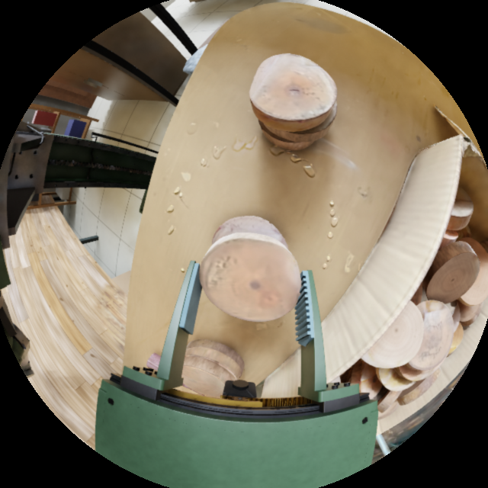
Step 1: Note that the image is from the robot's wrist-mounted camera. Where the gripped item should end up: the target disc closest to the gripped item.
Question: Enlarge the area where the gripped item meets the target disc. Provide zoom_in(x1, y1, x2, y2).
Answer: zoom_in(180, 190, 340, 350)
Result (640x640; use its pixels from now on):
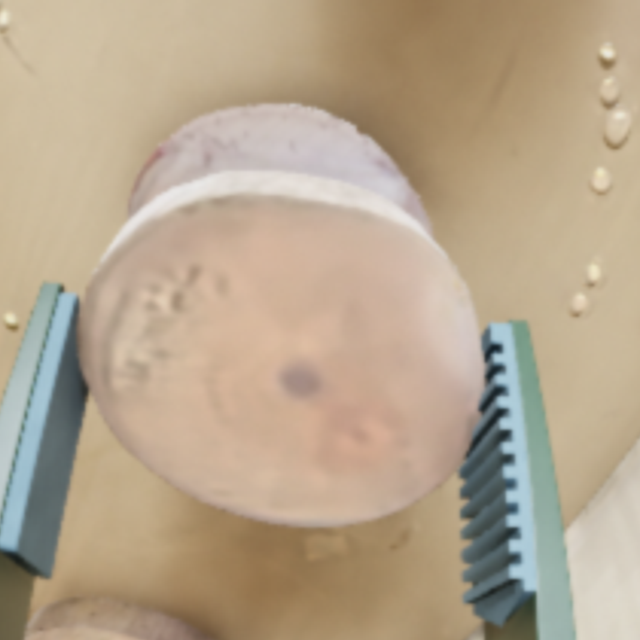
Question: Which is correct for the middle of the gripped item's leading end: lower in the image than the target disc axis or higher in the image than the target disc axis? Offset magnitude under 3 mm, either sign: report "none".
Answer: lower
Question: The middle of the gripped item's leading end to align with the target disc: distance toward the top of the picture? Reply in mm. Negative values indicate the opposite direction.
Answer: +9.6
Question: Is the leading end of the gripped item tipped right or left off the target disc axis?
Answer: left
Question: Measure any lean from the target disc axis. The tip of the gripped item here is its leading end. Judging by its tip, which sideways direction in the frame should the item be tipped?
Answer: Right
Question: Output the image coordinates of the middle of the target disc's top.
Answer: (272, 260)
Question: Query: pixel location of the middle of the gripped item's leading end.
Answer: (279, 339)
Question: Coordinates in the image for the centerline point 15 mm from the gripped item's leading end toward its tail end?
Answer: (276, 371)
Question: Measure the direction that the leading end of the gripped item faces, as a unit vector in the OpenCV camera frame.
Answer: [0.07, -0.21, 0.97]
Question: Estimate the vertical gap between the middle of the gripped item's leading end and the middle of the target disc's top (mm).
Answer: 21.3 mm
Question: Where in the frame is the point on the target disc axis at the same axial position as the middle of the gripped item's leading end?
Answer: (250, 289)
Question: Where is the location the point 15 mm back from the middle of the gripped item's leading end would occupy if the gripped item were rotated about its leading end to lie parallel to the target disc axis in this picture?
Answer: (262, 370)
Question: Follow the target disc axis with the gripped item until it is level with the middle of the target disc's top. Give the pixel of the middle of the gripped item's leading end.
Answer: (298, 303)
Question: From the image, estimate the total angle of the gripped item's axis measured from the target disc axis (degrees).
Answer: 9°
